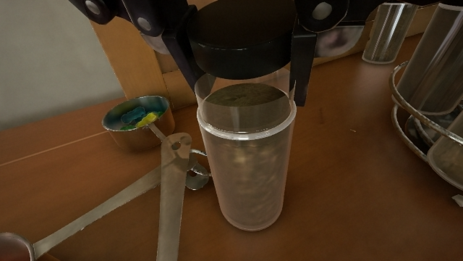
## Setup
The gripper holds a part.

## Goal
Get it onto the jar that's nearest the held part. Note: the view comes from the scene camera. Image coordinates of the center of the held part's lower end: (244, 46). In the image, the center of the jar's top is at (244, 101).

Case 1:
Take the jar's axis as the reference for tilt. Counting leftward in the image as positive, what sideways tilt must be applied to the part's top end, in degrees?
-2.0°

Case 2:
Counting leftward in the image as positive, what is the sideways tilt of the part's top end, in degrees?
2.0°

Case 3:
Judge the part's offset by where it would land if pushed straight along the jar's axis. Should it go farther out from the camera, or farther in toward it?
Farther in toward the camera, 15.7 mm.

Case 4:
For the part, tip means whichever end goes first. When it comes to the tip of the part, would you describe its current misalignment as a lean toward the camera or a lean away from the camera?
Away

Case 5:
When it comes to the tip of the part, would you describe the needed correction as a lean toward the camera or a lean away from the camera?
Toward

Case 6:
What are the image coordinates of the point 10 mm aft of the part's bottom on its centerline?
(242, 22)

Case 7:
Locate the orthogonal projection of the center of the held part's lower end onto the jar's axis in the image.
(242, 58)
